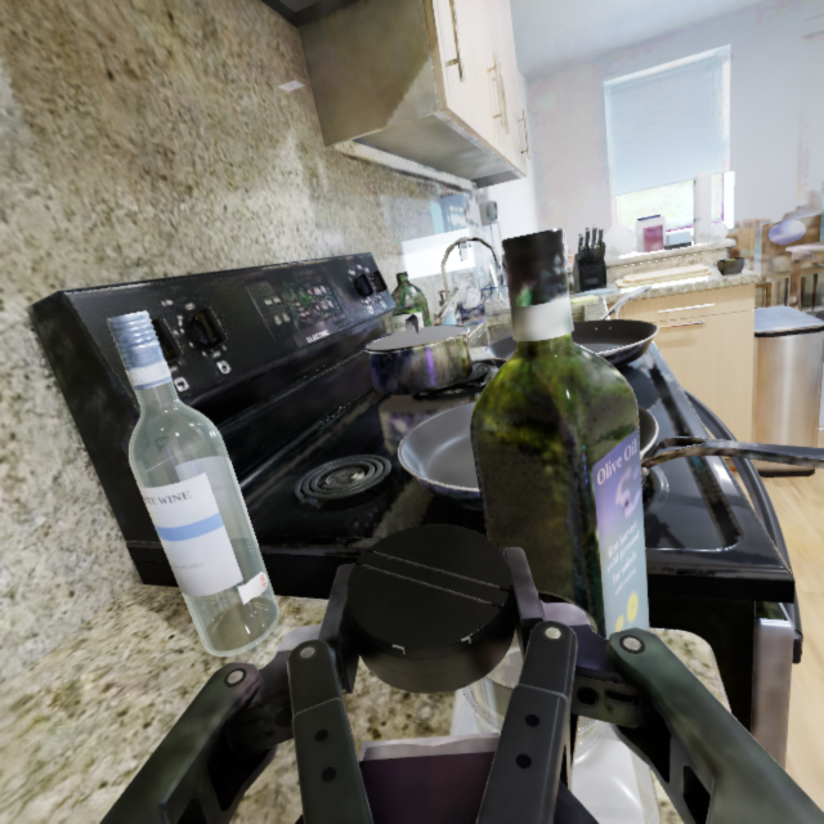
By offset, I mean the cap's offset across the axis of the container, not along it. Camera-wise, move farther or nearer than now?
Farther

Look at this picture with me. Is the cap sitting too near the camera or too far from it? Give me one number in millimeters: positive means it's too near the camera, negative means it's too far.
+9.6 mm

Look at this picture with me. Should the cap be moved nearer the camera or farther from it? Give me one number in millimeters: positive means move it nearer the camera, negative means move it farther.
-9.6 mm

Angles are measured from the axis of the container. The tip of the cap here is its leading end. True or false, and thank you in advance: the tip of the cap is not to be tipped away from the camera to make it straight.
True

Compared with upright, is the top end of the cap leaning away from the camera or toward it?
toward

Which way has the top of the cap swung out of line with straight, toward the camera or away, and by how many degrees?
Toward the camera, 7°

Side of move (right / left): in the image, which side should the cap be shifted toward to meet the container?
Right

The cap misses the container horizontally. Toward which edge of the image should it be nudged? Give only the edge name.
right

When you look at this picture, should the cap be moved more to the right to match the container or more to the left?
right

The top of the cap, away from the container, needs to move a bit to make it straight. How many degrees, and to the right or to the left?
3° to the left
